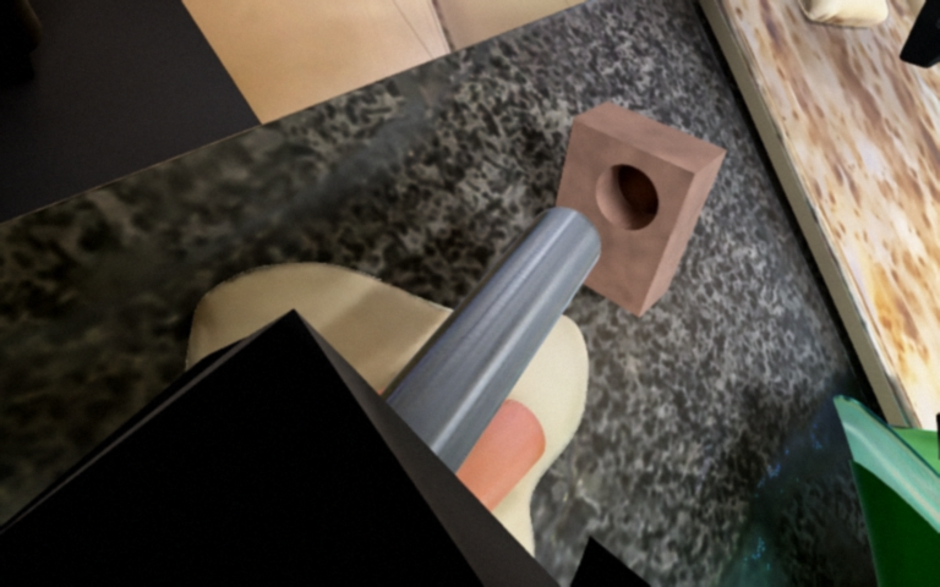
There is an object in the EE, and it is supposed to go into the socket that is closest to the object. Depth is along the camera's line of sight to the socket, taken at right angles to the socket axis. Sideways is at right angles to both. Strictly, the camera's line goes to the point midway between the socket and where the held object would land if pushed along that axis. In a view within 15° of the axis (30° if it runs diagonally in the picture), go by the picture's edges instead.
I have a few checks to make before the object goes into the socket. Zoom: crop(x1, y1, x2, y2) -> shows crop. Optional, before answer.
crop(290, 40, 790, 540)
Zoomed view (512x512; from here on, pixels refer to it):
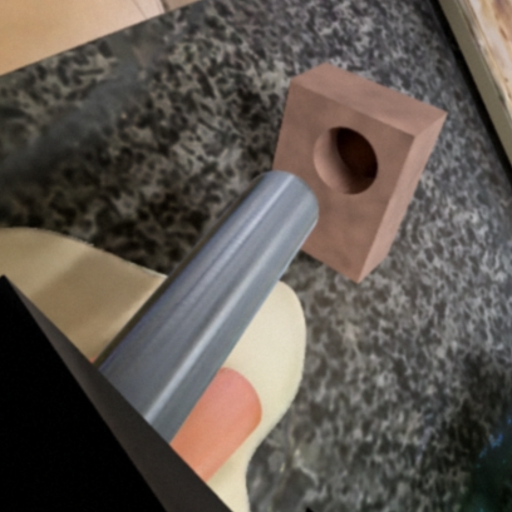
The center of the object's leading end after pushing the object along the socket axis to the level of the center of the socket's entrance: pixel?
[351, 156]
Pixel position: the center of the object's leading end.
[283, 203]
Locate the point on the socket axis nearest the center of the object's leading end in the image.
[276, 208]
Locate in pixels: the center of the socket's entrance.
[344, 161]
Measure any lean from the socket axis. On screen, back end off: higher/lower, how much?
Lower, 11°
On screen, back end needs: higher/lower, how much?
Higher, 11°
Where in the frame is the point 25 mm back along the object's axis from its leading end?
[248, 248]
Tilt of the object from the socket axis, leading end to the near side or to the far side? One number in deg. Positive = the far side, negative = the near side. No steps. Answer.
7
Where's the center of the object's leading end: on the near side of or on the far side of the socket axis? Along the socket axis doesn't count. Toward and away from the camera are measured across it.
Near side
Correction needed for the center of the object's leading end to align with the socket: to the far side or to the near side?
Far side
